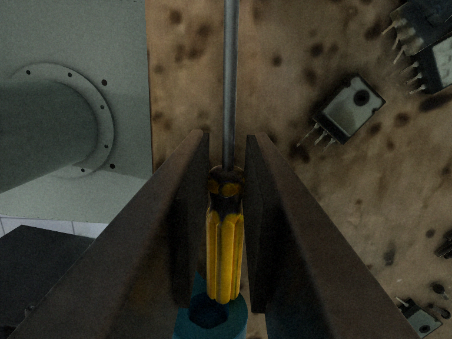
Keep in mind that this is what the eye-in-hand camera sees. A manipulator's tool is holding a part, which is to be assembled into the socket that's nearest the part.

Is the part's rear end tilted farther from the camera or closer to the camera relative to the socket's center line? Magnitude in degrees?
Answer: Closer, 7°
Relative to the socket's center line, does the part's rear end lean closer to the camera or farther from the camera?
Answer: Closer
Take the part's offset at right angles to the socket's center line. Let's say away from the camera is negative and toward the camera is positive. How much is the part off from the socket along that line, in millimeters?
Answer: -9.5 mm
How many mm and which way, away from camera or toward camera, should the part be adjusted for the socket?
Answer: 9.5 mm toward the camera.
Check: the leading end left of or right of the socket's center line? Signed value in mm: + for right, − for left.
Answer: 6.7
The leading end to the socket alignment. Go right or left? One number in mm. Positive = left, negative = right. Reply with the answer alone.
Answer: 6.7
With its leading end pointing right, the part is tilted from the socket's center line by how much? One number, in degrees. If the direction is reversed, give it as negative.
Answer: 1
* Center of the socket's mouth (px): [208, 308]
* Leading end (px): [222, 290]
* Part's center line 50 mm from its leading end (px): [225, 209]
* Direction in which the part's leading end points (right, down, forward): [-0.03, 0.90, 0.43]
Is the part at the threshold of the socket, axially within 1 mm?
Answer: Yes
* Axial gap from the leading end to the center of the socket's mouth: 0.9 mm
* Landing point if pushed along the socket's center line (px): [222, 292]
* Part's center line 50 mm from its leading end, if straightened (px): [226, 201]
